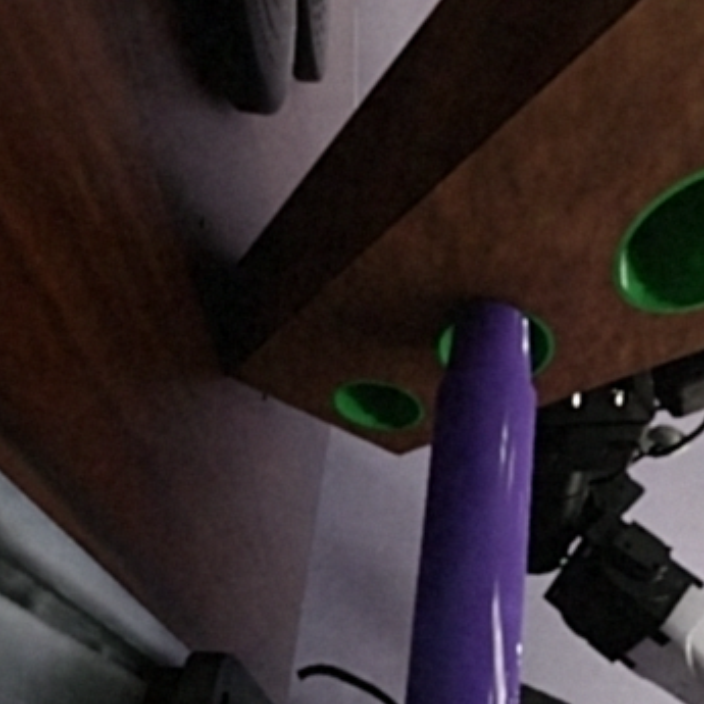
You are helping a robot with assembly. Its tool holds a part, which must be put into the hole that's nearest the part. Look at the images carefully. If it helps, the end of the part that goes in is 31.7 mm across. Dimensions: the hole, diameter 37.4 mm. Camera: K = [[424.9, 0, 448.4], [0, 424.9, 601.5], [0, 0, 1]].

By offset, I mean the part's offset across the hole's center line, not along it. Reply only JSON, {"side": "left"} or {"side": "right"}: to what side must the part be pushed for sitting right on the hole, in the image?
{"side": "right"}
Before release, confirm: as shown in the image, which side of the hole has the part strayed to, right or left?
Left
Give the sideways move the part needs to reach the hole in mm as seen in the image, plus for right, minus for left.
+1.4 mm
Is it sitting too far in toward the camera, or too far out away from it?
Too far in toward the camera
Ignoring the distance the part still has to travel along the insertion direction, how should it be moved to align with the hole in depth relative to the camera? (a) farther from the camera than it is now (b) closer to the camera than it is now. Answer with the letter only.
a
